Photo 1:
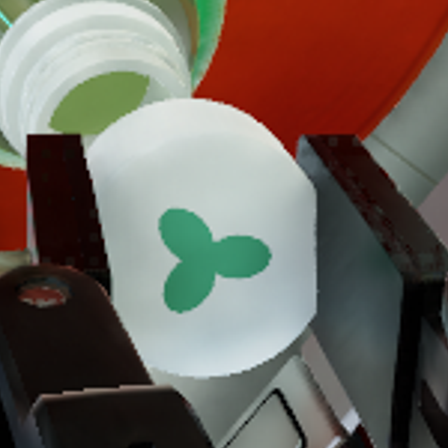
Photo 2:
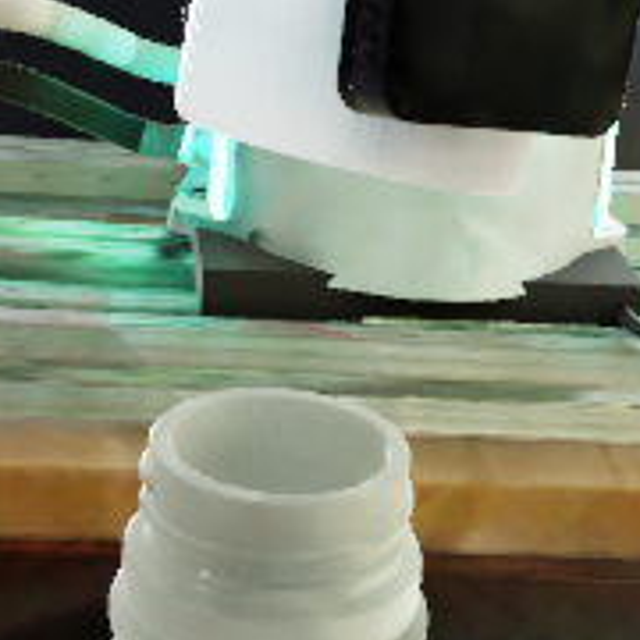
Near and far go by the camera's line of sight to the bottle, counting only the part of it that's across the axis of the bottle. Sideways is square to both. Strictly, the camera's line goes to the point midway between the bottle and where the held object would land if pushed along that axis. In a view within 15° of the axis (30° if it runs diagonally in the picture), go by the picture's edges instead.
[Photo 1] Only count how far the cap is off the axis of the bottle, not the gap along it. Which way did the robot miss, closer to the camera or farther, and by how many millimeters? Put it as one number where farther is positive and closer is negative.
-2.1 mm
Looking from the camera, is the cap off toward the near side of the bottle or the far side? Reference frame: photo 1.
Near side
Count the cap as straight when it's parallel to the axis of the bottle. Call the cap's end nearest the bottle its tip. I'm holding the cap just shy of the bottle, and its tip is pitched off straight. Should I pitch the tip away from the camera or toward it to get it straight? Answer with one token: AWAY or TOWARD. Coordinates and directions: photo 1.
TOWARD
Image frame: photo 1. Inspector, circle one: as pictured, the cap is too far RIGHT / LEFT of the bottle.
Right
